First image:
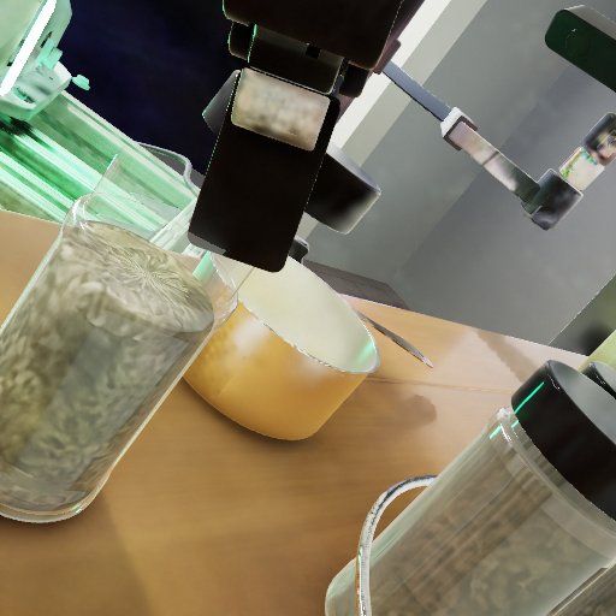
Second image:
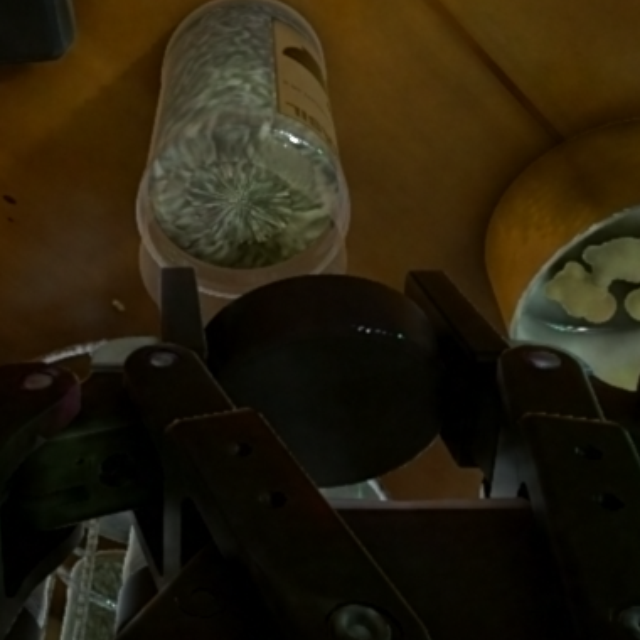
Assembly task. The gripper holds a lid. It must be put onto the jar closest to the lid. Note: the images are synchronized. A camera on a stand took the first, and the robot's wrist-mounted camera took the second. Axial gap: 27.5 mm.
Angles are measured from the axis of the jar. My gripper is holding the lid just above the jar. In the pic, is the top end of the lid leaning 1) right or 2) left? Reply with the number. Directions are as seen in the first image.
1

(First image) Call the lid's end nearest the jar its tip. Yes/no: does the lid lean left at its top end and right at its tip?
no

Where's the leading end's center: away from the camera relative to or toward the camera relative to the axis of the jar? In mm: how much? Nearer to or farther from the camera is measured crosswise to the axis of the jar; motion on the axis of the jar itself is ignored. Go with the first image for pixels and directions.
away, 13 mm

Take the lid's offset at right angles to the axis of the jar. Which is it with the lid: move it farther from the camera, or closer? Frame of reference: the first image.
Move it closer to the camera, 13 mm.

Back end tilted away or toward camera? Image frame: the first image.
away

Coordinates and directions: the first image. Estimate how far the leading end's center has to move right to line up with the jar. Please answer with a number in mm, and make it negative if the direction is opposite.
-12

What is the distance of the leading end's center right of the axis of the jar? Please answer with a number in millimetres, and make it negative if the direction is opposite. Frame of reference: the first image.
12

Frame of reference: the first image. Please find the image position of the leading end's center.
(277, 173)

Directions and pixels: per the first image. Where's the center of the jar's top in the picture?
(162, 248)

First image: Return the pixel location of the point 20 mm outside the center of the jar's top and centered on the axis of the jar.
(209, 180)

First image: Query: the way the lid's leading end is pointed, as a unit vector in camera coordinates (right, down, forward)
[-0.63, 0.73, 0.25]

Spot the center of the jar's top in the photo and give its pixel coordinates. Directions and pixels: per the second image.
(241, 221)

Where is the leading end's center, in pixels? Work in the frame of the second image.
(312, 361)

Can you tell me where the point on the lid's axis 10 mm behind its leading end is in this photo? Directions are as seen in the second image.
(320, 404)

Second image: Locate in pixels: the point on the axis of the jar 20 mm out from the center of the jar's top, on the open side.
(241, 283)

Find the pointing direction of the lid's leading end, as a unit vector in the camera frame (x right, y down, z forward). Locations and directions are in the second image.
[0.01, -0.61, 0.79]

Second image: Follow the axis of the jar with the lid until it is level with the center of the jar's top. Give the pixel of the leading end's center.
(303, 268)

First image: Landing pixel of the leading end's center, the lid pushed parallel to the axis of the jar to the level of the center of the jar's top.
(215, 260)

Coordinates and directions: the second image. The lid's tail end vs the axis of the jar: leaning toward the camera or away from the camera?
away

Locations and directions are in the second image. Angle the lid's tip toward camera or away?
away

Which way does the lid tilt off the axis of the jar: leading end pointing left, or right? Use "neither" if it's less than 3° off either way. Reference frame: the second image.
left
